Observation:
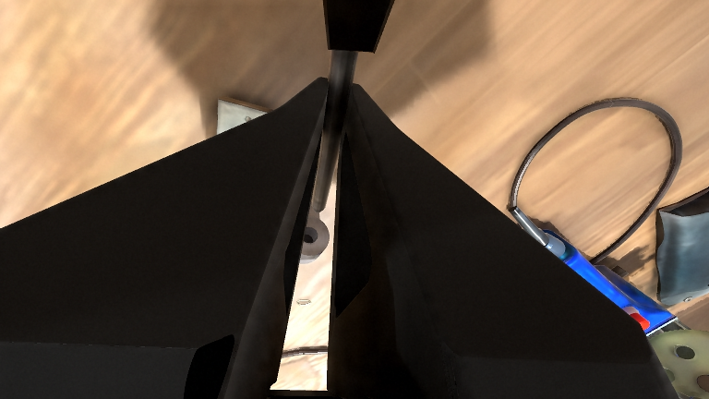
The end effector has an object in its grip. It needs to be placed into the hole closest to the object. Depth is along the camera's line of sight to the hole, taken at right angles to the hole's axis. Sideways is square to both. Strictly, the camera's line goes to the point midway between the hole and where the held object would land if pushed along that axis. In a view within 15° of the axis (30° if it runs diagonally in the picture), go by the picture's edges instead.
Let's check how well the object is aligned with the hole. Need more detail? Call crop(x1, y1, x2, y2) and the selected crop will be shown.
crop(260, 160, 360, 260)
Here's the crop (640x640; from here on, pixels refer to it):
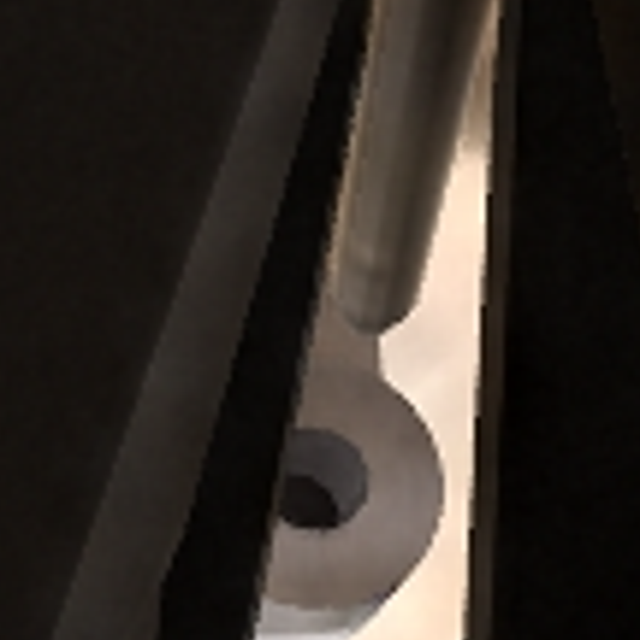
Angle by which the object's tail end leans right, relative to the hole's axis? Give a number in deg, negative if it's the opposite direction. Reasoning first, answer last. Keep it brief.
Leading end at (368, 323)
30 mm back along its center line: (405, 88)
If it were straight, that would be at (476, 131)
The difference has a component of 83.6 px left
At about 16.06 px/mm, that's 83.6 / 16.06 = 5.2 mm
Its tail end leans asin(5.2 / 30) = 10° that way, so its leading end points right
Answer: -10
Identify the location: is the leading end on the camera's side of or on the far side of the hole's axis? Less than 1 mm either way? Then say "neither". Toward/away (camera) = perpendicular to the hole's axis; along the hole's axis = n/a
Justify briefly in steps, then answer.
Leading end at (368, 323), hole at (314, 478)
Gap along the axis ≈ 13.2 mm
Pushed straight in, it lands at (333, 386)
Its miss has a component of 89.3 px away from the camera
Scale that way ≈ 11.2 px/mm
Offset = 89.3 / 11.2 = 8.0 mm
Answer: far side
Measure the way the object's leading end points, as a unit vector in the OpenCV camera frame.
[-0.19, 0.53, 0.83]
